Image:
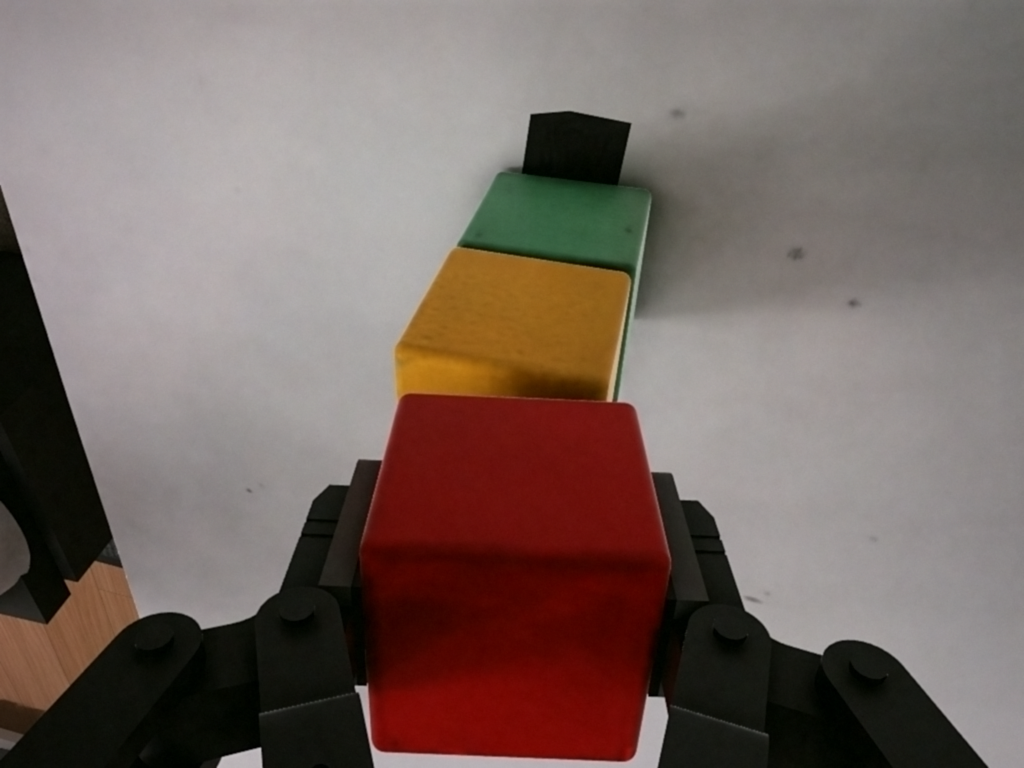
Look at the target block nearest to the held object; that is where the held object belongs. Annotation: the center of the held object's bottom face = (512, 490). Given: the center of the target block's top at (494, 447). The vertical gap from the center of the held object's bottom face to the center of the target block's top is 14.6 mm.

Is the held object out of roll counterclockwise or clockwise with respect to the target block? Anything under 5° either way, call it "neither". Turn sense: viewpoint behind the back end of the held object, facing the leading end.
neither
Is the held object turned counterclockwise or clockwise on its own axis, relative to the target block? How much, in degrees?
1° counterclockwise
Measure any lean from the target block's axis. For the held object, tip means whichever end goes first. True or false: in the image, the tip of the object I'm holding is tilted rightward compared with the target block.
False
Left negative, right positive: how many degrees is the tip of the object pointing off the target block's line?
-9°
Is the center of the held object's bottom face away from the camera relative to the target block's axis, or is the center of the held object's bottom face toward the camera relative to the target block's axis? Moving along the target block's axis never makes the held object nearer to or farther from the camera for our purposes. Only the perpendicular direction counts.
Toward
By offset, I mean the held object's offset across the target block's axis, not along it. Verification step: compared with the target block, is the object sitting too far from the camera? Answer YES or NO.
NO
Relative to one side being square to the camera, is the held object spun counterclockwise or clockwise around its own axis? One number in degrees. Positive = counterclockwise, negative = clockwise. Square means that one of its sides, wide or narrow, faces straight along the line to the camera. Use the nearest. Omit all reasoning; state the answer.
-2
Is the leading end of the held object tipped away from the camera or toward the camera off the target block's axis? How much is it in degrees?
12° away
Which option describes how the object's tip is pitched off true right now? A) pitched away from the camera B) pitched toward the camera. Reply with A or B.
A
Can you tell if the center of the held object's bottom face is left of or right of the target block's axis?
Right
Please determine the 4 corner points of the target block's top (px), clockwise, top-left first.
(391, 348), (607, 385), (584, 535), (400, 498)
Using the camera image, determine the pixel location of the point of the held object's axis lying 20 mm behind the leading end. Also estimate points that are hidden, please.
(511, 554)
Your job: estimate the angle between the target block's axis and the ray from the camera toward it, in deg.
45
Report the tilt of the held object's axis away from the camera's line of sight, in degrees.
37
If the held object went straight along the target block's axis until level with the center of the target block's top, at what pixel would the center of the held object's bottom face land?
(526, 444)
